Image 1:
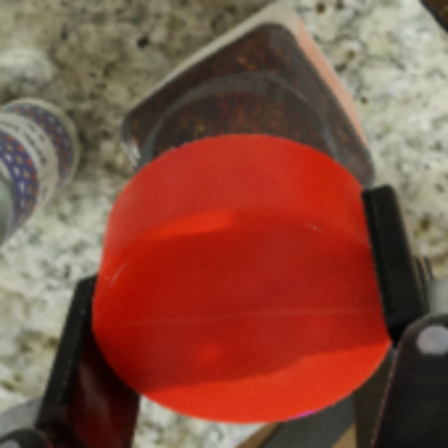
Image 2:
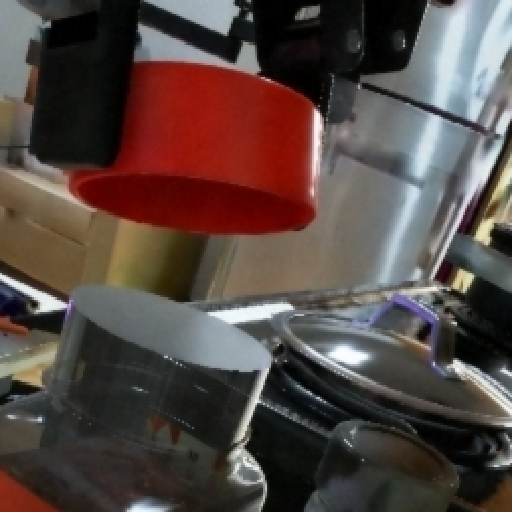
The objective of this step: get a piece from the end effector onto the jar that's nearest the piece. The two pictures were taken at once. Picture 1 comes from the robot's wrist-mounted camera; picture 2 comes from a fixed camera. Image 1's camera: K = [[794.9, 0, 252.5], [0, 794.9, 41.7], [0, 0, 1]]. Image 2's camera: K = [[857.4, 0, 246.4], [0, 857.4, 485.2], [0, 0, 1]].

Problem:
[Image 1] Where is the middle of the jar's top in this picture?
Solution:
(236, 196)
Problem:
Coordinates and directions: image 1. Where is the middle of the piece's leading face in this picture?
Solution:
(242, 242)
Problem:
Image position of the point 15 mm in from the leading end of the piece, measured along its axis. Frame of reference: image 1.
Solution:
(242, 299)
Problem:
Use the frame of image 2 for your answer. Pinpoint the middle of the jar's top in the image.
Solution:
(174, 325)
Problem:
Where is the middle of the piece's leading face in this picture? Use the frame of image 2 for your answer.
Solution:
(192, 209)
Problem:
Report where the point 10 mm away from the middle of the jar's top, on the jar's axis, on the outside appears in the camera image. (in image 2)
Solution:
(186, 285)
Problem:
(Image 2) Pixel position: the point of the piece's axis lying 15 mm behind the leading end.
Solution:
(199, 141)
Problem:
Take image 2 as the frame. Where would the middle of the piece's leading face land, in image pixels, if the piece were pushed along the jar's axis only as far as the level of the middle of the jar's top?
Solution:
(158, 320)
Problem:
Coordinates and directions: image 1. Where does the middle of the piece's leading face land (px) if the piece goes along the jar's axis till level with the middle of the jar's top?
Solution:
(251, 201)
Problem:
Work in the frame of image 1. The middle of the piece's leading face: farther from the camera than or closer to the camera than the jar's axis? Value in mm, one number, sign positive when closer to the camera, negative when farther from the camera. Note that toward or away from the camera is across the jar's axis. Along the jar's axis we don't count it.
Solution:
-0.2
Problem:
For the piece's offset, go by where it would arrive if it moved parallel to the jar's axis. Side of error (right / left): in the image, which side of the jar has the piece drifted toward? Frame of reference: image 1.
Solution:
Right
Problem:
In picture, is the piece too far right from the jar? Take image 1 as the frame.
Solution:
Yes
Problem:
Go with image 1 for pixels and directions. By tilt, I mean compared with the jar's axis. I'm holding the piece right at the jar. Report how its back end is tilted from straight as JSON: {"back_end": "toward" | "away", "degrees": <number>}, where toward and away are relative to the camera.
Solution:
{"back_end": "away", "degrees": 21}
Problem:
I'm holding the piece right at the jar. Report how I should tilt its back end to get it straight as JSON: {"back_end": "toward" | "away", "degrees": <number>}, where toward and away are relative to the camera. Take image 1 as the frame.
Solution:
{"back_end": "toward", "degrees": 21}
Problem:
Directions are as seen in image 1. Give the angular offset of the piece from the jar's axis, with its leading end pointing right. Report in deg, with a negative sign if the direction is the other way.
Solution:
-9
